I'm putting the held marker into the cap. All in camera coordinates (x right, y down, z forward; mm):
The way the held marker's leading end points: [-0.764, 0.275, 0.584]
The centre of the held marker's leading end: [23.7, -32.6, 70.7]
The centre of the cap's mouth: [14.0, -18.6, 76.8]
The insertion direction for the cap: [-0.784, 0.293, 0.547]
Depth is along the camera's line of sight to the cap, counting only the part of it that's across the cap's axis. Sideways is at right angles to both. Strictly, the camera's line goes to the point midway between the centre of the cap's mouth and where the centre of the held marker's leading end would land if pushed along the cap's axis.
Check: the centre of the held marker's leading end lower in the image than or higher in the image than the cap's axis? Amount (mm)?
Higher, 9 mm

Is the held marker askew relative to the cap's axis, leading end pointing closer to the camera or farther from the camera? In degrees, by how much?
Farther, 2.6°

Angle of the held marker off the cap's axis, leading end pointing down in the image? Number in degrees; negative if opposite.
0.0

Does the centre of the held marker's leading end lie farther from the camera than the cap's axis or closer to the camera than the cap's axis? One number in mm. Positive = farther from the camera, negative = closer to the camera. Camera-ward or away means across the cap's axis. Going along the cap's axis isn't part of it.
5
